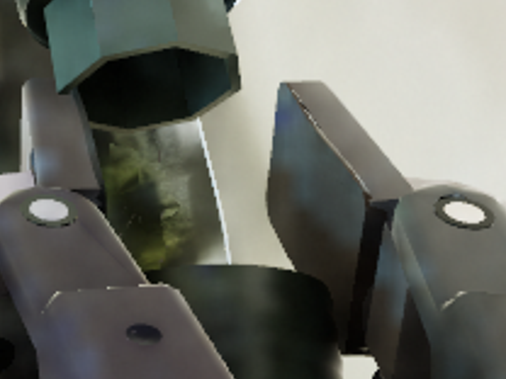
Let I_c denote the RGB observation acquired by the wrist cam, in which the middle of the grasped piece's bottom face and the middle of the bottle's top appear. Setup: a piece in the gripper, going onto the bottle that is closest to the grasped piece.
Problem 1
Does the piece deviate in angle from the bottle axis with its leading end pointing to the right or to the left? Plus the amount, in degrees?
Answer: right, 6°

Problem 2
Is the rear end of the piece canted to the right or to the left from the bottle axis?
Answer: left

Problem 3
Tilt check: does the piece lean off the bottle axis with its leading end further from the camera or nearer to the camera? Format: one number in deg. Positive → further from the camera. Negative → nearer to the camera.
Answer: -1

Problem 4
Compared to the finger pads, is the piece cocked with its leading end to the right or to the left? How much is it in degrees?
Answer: left, 1°

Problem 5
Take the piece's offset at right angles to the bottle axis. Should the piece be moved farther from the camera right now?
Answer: No

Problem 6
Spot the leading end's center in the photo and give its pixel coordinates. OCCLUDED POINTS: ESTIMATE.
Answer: x=202, y=302

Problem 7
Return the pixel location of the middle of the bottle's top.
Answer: x=151, y=90

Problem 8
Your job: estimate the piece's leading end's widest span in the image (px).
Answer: 254 px

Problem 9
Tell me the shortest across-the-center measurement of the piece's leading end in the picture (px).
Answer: 72 px

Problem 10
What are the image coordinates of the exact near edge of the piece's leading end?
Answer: x=193, y=264

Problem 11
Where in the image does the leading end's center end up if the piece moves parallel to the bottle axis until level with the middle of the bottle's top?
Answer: x=158, y=103
